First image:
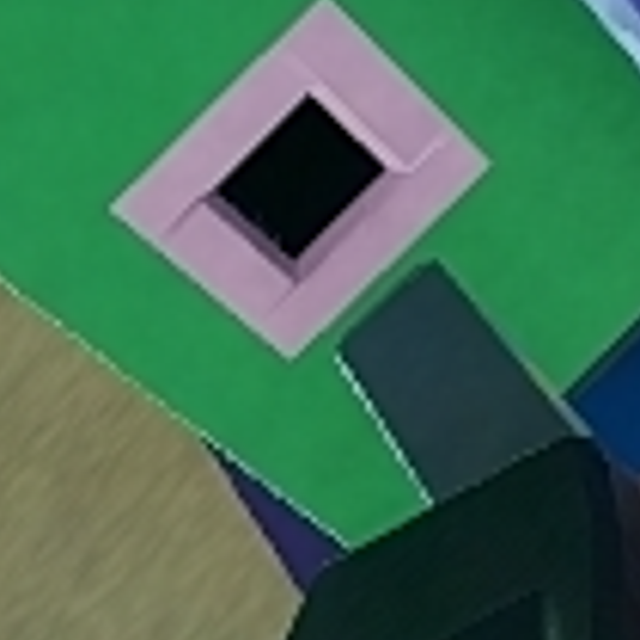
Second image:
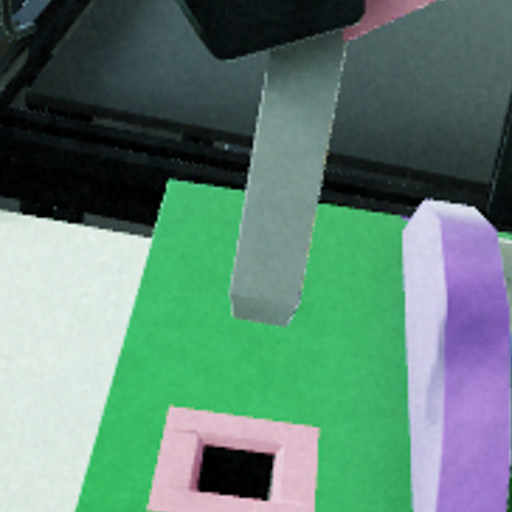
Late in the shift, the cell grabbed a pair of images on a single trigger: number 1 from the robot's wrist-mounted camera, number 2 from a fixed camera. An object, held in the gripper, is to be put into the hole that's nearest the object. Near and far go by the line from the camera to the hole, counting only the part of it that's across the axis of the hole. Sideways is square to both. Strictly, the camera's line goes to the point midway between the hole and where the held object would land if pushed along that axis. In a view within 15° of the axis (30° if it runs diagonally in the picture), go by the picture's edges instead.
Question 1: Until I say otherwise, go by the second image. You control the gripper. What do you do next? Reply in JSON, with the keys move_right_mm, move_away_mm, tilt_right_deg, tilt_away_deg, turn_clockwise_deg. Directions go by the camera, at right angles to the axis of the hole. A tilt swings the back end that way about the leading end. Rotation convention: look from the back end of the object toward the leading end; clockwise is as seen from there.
{"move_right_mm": 0.3, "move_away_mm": -3.0, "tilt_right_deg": 0, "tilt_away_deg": -14, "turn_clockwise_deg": -1}
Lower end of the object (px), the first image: x=413, y=329
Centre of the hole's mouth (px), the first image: x=307, y=185
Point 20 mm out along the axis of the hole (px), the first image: x=407, y=309
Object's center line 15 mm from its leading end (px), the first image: x=472, y=410
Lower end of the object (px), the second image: x=261, y=314
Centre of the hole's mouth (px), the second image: x=237, y=466
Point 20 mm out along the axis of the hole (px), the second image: x=256, y=359
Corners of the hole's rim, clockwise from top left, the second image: x=201, y=434, x=281, y=445, x=276, y=499, x=192, y=488
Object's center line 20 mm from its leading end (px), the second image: x=284, y=181
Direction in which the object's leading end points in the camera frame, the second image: [-0.19, 0.95, 0.24]
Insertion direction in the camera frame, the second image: [-0.19, 0.86, 0.47]
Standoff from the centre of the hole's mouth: 25.7 mm
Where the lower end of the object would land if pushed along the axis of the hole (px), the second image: x=238, y=453
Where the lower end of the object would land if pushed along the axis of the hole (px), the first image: x=283, y=166
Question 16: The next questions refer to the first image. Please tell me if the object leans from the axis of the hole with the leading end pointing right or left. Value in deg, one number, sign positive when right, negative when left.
1
